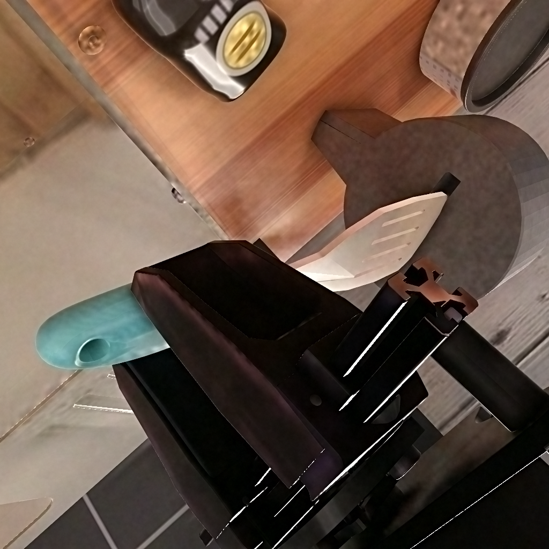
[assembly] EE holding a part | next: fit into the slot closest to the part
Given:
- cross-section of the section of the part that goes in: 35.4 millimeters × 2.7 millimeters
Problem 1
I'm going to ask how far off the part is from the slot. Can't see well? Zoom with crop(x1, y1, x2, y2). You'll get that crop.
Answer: crop(280, 110, 510, 340)
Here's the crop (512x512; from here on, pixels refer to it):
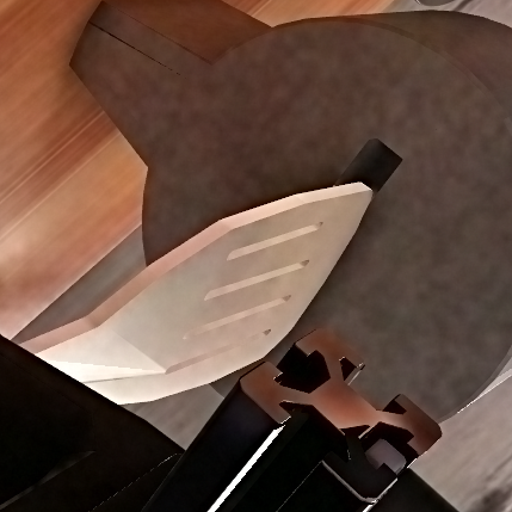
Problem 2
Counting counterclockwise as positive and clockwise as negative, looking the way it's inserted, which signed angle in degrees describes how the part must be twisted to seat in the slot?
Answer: -6°
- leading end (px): [326, 268]
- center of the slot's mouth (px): [315, 240]
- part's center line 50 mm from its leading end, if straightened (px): [150, 336]
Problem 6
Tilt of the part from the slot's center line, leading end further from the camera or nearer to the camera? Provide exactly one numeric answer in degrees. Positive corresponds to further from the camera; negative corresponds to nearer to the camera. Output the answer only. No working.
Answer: -1
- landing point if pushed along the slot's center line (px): [327, 267]
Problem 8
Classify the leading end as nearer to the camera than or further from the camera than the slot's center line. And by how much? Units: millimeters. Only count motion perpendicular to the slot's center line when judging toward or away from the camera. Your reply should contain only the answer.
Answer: 0 mm
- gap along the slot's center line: 0 mm
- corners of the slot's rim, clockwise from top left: [371, 133], [403, 159], [266, 336], [239, 311]
